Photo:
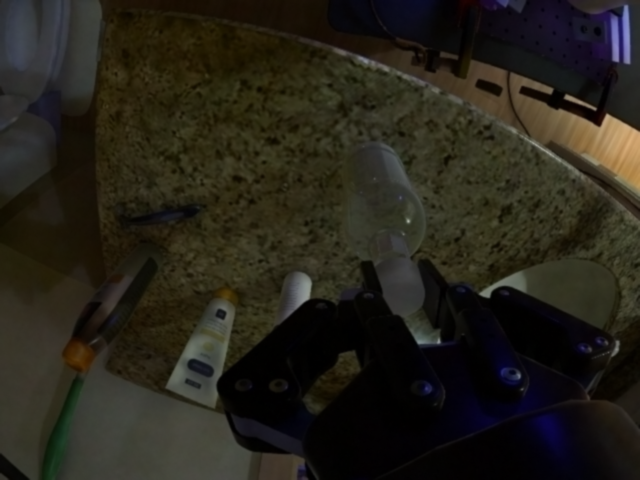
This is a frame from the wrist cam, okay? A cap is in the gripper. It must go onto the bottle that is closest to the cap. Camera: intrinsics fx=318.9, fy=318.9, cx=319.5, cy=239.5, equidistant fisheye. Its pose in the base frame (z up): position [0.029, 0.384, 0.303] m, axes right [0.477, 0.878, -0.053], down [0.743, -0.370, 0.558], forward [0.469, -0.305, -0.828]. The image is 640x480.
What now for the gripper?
Move the cap 2 mm away from the camera. Then slide it straight on.

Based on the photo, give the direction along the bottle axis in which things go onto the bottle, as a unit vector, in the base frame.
[0.00, 0.00, -1.00]

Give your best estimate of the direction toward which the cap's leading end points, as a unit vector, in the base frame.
[-0.03, -0.01, -1.00]

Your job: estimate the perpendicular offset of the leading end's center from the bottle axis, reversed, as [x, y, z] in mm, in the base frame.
[2.0, -0.1, 0.0]

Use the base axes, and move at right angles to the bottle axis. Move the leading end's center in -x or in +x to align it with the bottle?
+x

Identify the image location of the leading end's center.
[394, 276]

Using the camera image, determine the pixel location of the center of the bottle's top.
[392, 265]

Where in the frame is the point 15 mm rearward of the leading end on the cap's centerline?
[398, 296]

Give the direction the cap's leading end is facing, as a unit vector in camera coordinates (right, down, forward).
[0.03, -0.57, 0.82]

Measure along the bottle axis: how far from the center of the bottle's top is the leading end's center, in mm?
13 mm

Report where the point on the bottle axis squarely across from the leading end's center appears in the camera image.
[395, 279]

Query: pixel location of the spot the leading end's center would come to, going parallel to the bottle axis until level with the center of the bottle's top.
[391, 262]
